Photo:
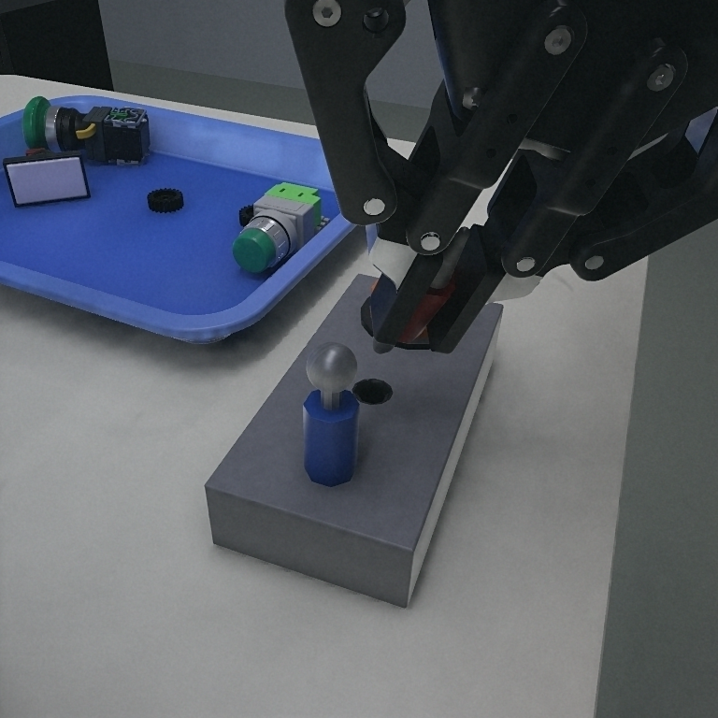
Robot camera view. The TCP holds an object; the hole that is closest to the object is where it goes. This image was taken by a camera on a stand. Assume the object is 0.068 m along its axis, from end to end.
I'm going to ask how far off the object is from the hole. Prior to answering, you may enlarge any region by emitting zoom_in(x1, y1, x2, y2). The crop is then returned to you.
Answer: zoom_in(310, 310, 420, 420)
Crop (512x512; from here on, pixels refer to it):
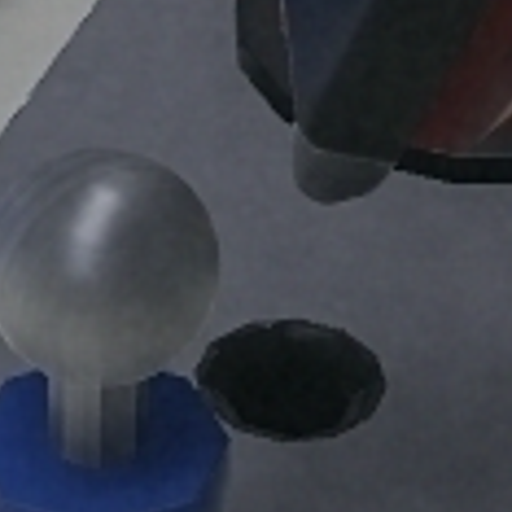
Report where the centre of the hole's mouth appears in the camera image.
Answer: (290, 379)
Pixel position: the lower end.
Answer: (320, 177)
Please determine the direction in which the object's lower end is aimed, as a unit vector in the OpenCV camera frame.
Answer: [-0.34, 0.48, 0.81]
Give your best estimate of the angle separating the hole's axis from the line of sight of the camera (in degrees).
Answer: 50 degrees
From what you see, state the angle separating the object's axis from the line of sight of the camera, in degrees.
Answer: 38 degrees
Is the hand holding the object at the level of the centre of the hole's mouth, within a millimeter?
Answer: no
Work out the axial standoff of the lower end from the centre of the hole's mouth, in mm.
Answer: 19.3 mm
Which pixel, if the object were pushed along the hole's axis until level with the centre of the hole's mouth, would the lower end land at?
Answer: (308, 371)
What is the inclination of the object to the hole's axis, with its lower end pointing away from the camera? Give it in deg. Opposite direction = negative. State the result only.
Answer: 21
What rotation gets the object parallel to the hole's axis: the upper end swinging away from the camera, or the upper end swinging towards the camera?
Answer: away
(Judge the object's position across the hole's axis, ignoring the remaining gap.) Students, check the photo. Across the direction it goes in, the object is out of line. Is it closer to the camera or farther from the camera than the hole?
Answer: Farther
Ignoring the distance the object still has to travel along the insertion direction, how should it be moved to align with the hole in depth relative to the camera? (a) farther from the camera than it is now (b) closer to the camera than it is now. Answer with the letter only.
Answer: b
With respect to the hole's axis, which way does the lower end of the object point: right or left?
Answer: left
